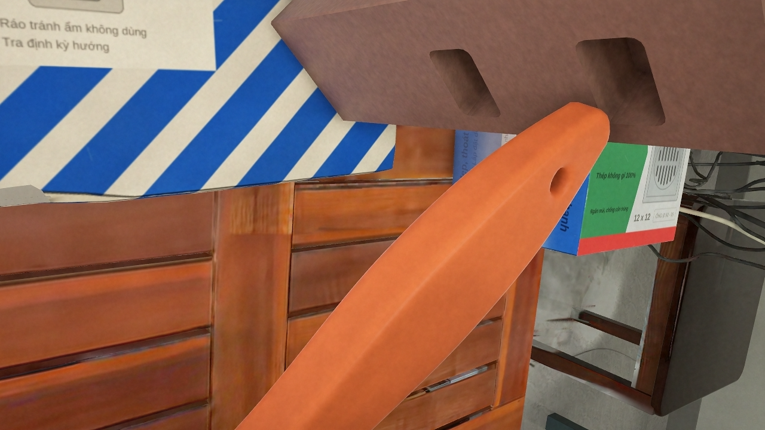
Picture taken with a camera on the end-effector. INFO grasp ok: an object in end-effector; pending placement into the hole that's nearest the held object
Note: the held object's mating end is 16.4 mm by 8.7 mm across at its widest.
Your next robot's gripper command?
Swing the object's back end 8° right and 6° to the near side, pivoting on its leading end. Roll it 10° counterclockwise, as seen from its back end. Shift the object 2.5 mm to the near side. Then slide it straight in.
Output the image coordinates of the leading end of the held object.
[595, 115]
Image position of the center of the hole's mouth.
[620, 84]
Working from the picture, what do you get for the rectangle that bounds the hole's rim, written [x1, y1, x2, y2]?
[572, 36, 668, 126]
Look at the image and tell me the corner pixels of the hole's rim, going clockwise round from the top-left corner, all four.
[572, 41], [641, 36], [668, 126], [603, 123]
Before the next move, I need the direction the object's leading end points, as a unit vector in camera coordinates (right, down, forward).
[0.69, -0.70, 0.18]
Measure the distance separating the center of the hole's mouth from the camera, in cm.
11.2 cm
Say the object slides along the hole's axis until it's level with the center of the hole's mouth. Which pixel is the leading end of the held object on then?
[612, 90]
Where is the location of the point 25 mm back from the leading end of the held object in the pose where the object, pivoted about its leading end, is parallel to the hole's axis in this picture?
[526, 218]
